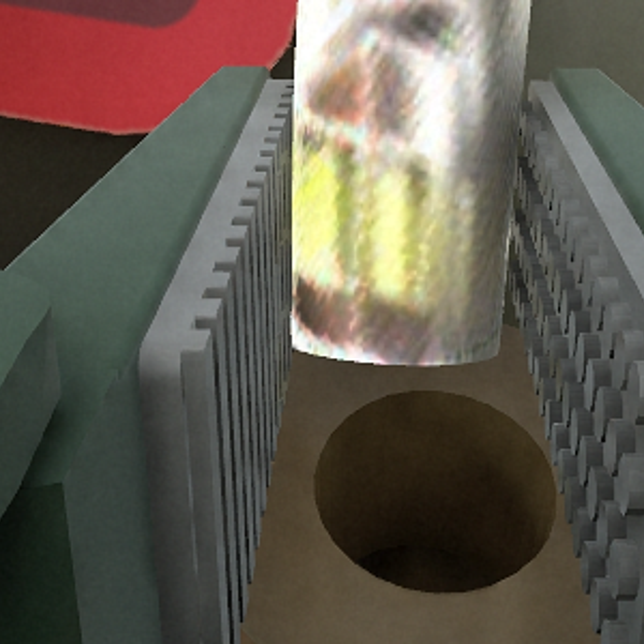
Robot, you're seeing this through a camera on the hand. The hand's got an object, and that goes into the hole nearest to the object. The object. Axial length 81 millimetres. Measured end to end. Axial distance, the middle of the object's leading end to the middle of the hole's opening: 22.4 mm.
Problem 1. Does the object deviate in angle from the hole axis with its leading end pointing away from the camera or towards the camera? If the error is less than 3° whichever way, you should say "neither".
Towards

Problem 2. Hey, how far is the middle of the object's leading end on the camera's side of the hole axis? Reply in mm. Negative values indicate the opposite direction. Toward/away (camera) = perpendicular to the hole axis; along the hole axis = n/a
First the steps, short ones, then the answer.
Leading end at (390, 345), hole at (434, 485)
Gap along the axis ≈ 22.4 mm
Pushed straight in, it lands at (382, 485)
Its miss has a component of 5.0 px towards the camera
Scale that way ≈ 7.47 px/mm
Offset = 5.0 / 7.47 = 0.7 mm
Answer: +0.7
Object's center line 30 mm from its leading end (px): (411, 11)
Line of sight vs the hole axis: 36°
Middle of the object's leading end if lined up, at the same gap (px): (451, 345)
